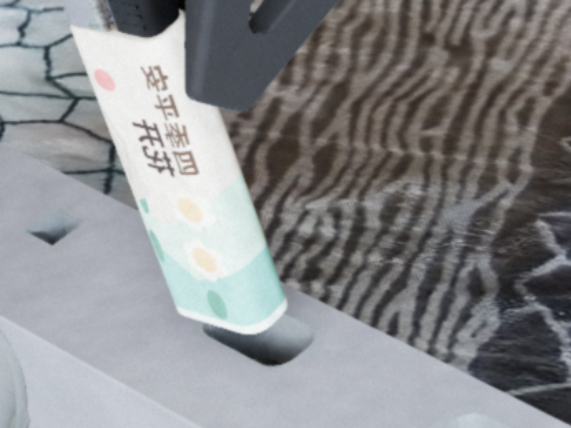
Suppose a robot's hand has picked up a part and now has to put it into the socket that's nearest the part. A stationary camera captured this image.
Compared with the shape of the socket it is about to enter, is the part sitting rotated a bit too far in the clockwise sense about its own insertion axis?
No

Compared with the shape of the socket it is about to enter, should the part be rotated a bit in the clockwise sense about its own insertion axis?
Yes

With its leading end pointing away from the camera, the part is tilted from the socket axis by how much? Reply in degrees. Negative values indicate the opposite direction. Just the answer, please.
-2

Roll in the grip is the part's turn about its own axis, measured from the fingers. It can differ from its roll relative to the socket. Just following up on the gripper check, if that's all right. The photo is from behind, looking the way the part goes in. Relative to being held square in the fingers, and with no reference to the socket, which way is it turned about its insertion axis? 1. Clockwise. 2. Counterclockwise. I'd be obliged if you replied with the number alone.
2

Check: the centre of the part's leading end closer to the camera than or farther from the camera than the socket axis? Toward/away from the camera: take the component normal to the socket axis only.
closer

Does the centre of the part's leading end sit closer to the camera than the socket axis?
yes

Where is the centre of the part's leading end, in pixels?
(233, 308)

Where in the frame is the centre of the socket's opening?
(258, 331)

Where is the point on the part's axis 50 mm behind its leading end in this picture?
(155, 96)

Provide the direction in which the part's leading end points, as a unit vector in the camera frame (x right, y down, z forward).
[0.26, 0.78, 0.56]

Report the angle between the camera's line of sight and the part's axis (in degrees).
55°

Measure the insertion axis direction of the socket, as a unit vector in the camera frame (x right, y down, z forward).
[0.21, 0.78, 0.59]

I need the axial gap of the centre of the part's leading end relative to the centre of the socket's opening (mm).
10 mm

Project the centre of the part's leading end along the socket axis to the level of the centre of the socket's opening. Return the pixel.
(245, 349)

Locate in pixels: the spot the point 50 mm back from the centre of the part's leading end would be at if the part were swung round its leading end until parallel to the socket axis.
(171, 97)
